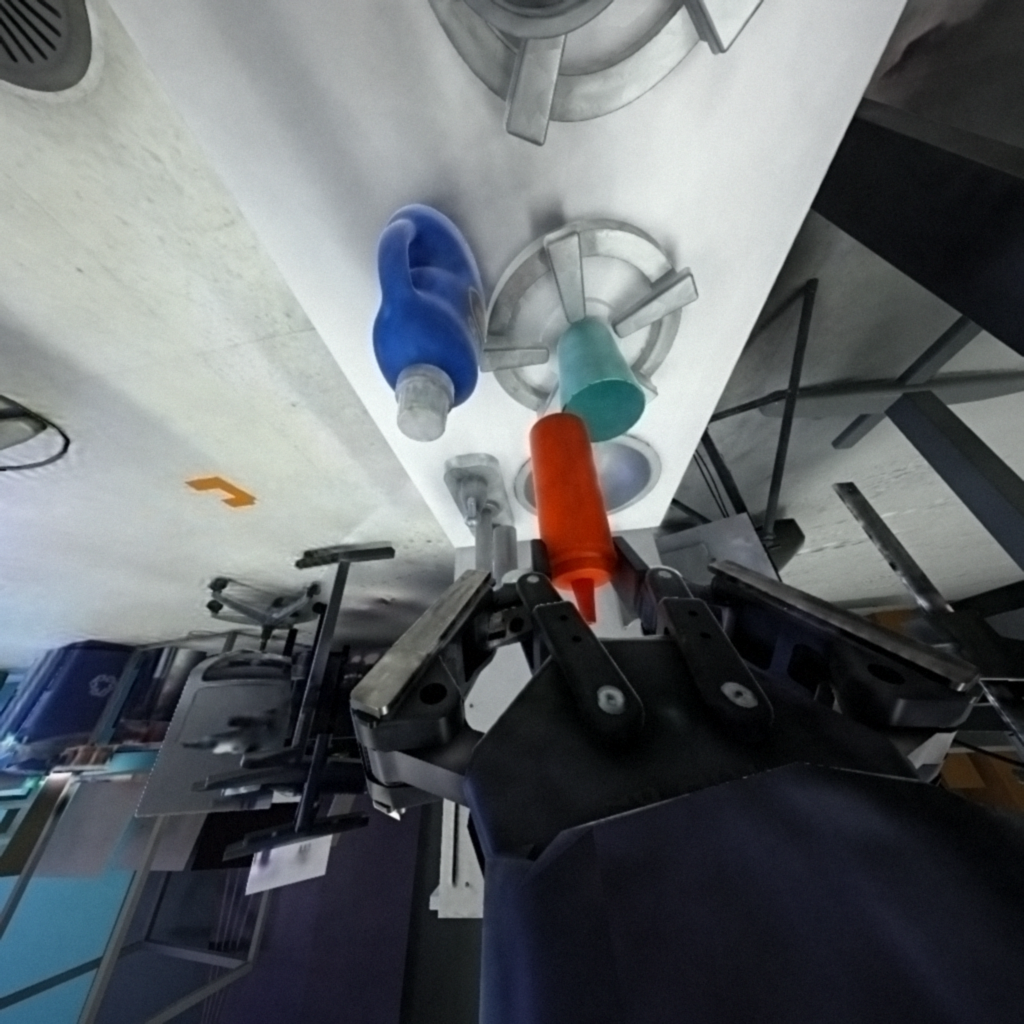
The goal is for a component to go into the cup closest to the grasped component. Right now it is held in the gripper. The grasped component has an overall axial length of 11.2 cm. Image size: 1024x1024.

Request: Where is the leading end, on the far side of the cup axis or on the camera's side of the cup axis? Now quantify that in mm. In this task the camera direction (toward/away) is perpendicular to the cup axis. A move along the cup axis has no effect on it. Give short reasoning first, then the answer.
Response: Leading end at [557, 434], cup at [602, 413]
Gap along the axis ≈ 5.3 mm
Pushed straight in, it lands at [556, 427]
Its miss has a component of 2.0 px away from the camera
Scale that way ≈ 1.21 px/mm
Offset = 2.0 / 1.21 = 1.7 mm
So: 1.7 mm to the far side
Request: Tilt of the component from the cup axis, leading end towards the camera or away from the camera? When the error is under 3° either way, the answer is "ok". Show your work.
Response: Leading end at [557, 434]
50 mm back along its center line: [569, 503]
If it were straight, that would be at [569, 504]
The difference has a component of 0.8 px towards the camera
At about 1.03 px/mm, that's 0.8 / 1.03 = 0.8 mm
Its tail end leans asin(0.8 / 50) = 1° that way, so its leading end points away from the camera
So: ok
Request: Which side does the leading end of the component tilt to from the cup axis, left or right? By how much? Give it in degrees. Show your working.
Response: Leading end at [557, 434]
50 mm back along its center line: [569, 503]
If it were straight, that would be at [569, 504]
The difference has a component of 0.5 px right
At about 1.94 px/mm, that's 0.5 / 1.94 = 0.3 mm
Its tail end leans asin(0.3 / 50) = 0° that way
So: 0°
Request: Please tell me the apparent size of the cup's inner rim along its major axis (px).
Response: 84
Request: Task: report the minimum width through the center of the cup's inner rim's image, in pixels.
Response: 57
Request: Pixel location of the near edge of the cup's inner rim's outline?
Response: [598, 382]
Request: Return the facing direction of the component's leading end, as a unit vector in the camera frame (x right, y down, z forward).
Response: [-0.05, -0.84, 0.54]
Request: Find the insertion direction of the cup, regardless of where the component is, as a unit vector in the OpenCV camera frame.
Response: [-0.05, -0.85, 0.53]
